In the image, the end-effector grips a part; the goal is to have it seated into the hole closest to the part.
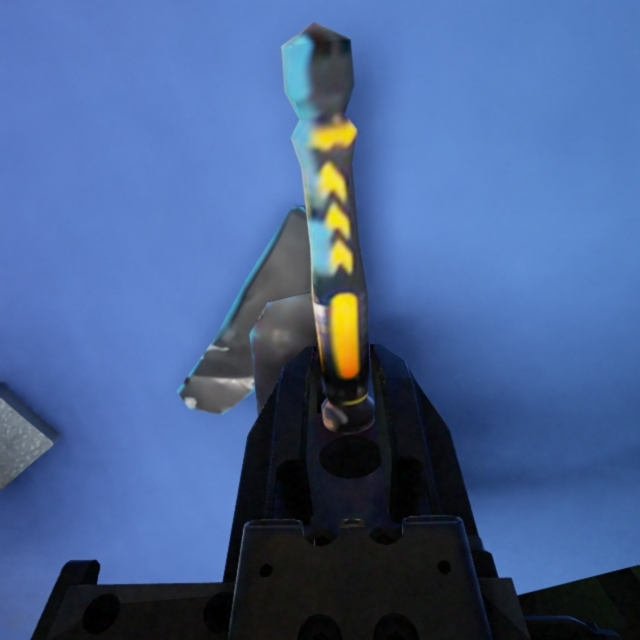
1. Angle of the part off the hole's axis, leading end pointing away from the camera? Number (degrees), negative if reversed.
0
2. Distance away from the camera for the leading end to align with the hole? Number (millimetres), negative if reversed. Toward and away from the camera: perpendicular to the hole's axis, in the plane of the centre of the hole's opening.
-10.8
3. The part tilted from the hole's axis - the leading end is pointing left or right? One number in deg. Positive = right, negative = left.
+1
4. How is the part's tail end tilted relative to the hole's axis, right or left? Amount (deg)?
Left, 1°
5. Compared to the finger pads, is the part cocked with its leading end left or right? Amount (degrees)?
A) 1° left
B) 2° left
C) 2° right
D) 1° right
C
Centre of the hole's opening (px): (351, 456)
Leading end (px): (348, 419)
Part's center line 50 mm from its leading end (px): (339, 305)
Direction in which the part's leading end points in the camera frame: [0.10, 0.81, 0.59]
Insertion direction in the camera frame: [0.08, 0.81, 0.58]
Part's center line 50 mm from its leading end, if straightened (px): (341, 304)
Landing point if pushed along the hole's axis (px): (349, 431)
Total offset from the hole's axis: 10.8 mm
